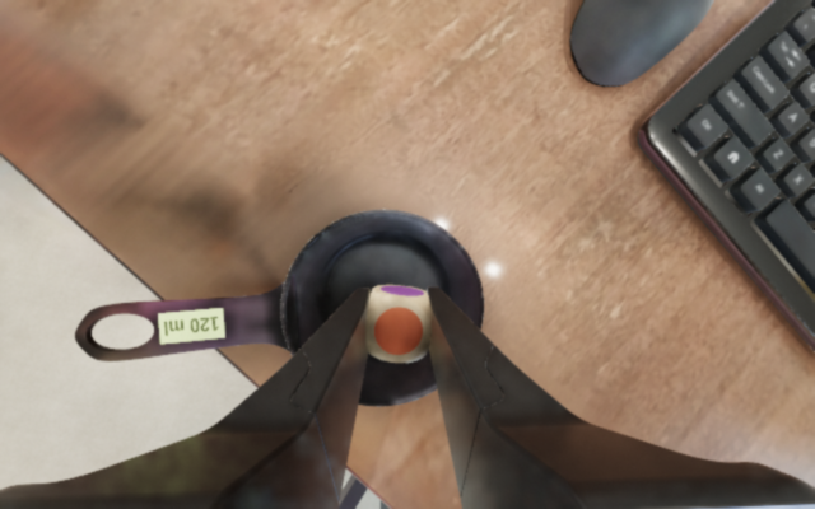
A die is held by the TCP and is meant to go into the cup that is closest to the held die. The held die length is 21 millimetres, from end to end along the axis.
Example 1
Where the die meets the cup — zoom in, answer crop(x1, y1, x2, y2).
crop(180, 70, 590, 480)
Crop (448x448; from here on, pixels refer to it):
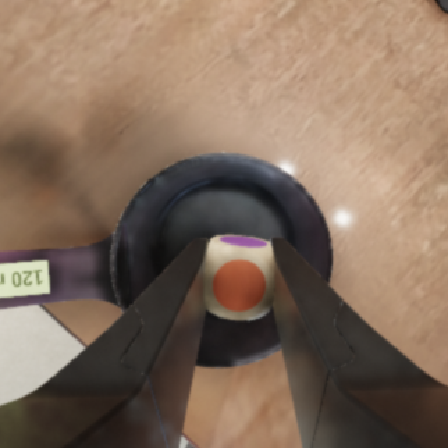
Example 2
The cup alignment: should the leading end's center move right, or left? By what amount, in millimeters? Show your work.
Leading end at (239, 264), cup at (225, 260)
Gap along the axis ≈ 8.7 mm
Pushed straight in, it lands at (238, 260)
Its miss has a component of 13.0 px right
Scale that way ≈ 2.65 px/mm
Offset = 13.0 / 2.65 = 4.9 mm
Final answer: 4.9 mm left
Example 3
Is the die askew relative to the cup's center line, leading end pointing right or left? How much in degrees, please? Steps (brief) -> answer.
Leading end at (239, 264)
20 mm back along its center line: (239, 284)
If it were straight, that would be at (243, 278)
The difference has a component of 4.1 px left
At about 3.5 px/mm, that's 4.1 / 3.5 = 1.2 mm
Its tail end leans asin(1.2 / 20) = 3° that way, so its leading end points right
Final answer: 3° right
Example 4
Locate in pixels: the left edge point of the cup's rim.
(115, 262)
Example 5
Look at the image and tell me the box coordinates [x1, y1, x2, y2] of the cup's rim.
[115, 156, 328, 364]
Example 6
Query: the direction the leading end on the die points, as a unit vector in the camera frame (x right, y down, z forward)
[-0.03, -0.07, 1.00]
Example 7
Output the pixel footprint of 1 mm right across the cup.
2.7
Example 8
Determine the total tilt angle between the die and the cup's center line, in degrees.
6
